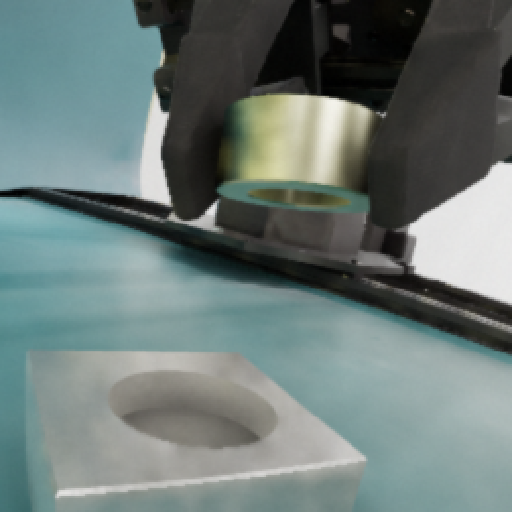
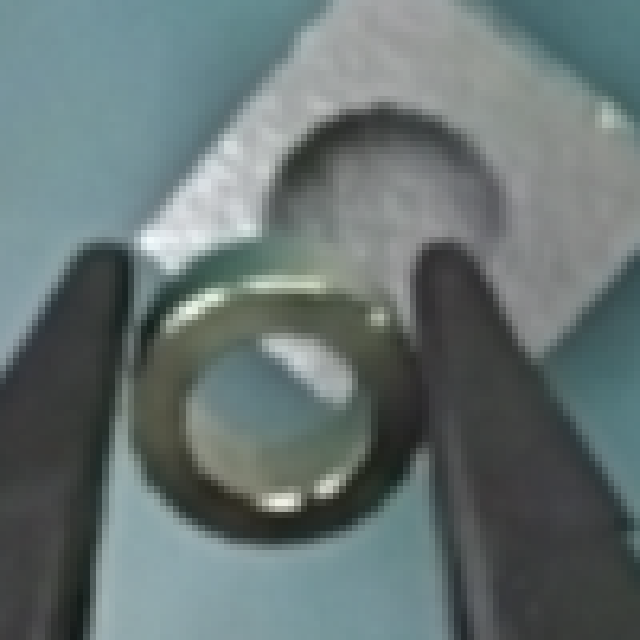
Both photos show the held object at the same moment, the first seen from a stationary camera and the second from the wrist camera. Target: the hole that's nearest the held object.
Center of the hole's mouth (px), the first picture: (193, 404)
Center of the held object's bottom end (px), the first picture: (299, 198)
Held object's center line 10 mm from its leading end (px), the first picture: (307, 134)
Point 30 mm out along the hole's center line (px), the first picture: (228, 212)
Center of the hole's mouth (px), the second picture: (383, 226)
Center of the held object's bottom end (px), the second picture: (271, 364)
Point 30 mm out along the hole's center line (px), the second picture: (366, 298)
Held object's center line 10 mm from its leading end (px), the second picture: (276, 411)
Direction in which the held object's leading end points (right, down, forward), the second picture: [-0.03, -0.17, 0.98]
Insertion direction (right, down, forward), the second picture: [0.13, -0.07, 0.99]
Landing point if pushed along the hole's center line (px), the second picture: (309, 270)
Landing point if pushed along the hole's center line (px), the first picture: (253, 410)
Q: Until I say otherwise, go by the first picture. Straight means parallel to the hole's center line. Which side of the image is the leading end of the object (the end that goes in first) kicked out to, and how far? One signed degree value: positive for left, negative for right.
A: -7°
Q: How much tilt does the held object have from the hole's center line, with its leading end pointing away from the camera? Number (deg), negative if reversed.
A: -9
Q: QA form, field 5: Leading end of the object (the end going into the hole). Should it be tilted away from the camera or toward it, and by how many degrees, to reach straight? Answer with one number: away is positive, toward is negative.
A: 9°
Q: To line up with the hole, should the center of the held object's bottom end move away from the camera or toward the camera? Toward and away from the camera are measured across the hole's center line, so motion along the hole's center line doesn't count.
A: Toward
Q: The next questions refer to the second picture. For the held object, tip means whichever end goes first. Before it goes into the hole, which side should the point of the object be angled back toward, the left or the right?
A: It should be angled back toward the right.
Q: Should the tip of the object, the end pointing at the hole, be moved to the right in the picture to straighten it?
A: Yes
